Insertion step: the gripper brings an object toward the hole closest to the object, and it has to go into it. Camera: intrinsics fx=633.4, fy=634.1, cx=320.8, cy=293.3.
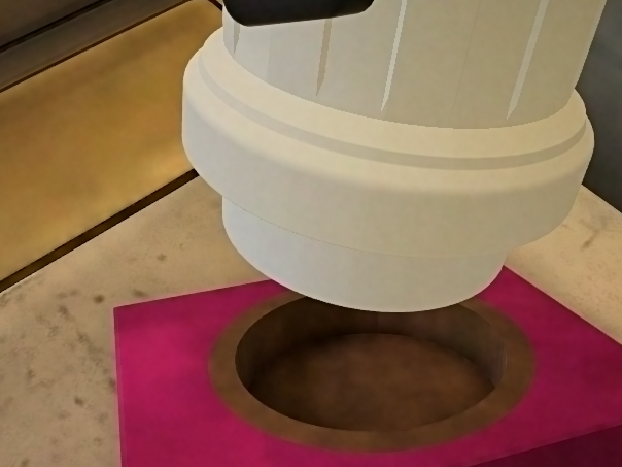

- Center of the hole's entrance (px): (368, 345)

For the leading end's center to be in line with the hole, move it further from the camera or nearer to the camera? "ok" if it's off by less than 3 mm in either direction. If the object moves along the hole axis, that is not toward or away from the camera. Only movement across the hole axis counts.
ok
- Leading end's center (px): (364, 220)
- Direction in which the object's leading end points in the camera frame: [-0.12, 0.77, 0.62]
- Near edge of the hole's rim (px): (370, 431)

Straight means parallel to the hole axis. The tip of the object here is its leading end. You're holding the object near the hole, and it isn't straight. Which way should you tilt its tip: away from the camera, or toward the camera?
toward

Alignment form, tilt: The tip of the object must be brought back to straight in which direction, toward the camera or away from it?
The tip must be brought back 12° toward the camera.
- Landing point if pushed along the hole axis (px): (367, 346)
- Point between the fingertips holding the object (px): (445, 24)
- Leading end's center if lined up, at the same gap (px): (366, 220)
